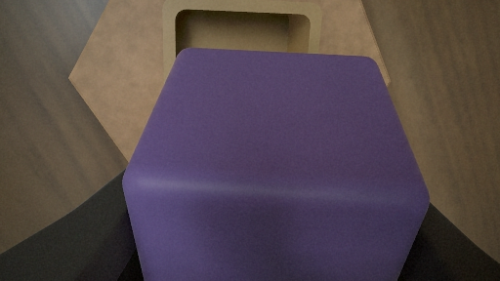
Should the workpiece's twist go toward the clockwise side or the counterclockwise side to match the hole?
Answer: clockwise
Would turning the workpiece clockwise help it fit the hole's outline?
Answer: Yes.
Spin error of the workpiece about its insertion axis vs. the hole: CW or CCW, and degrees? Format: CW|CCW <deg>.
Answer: CCW 2
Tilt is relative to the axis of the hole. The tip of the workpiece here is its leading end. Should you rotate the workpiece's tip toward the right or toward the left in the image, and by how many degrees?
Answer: Toward the left, 14°
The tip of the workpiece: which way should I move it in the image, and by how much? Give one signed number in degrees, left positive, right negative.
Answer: 14°
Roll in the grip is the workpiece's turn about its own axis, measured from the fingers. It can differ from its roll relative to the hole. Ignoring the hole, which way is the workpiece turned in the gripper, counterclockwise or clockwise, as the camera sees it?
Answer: It's turned counterclockwise in the gripper.
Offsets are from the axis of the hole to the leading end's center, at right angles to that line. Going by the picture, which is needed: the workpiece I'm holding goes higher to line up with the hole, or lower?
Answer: higher
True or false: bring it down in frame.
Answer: False
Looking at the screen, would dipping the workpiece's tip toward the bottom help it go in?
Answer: Yes
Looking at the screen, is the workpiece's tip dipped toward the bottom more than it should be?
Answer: No
